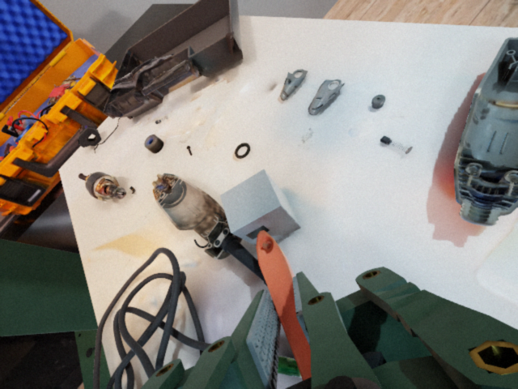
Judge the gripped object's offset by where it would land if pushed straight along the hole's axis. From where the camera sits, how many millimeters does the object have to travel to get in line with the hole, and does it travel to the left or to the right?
4.1 mm, to the left

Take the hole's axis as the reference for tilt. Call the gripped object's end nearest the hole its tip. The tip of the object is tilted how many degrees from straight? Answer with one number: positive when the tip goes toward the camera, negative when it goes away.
-13°

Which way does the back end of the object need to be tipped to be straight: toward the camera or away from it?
The back end needs to be tipped away from the camera.

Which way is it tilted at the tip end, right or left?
right

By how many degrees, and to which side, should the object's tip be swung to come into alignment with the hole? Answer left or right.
2 degrees, left

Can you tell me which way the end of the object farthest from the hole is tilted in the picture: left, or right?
Left
